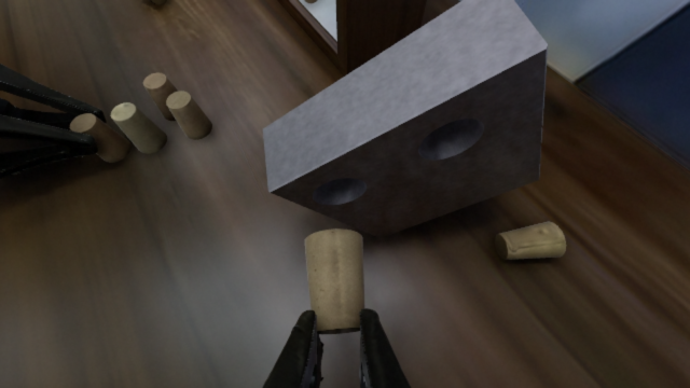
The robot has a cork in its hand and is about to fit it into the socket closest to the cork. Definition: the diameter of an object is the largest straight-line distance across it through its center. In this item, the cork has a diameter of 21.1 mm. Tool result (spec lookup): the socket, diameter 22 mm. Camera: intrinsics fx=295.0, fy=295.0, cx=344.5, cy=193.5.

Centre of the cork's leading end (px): (333, 240)
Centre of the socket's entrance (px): (339, 192)
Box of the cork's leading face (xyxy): [304, 228, 362, 249]
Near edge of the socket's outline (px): (337, 179)
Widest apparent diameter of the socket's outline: 55 px
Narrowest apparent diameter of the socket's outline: 25 px
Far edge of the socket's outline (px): (341, 204)
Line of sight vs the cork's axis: 69°
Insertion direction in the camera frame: [-0.19, -0.88, 0.44]

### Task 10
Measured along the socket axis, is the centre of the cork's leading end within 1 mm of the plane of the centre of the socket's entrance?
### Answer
No
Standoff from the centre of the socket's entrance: 19.4 mm
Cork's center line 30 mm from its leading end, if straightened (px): (350, 328)
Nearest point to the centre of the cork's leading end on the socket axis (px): (349, 238)
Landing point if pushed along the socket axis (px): (324, 193)

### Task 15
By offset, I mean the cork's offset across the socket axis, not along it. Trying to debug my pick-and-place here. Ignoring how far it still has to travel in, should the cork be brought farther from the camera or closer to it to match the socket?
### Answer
Farther

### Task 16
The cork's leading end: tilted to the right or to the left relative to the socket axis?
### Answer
Right

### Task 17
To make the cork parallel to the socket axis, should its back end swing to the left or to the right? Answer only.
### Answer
Right

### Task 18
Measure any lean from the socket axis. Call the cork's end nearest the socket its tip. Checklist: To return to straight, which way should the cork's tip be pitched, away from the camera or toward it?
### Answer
The tip should be pitched 4° toward the camera.
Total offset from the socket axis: 6.1 mm
